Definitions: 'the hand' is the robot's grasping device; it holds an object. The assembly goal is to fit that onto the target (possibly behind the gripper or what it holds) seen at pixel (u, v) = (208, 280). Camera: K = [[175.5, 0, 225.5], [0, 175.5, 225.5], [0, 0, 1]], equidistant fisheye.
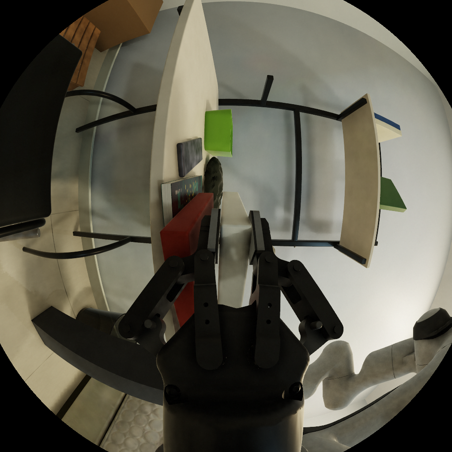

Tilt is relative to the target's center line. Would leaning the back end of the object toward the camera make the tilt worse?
No
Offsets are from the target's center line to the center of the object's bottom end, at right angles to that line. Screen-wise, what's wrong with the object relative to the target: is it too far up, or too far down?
It's too far up on the screen.
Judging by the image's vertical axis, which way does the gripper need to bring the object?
Down
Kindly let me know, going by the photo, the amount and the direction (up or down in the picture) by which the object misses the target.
Up, 6 mm
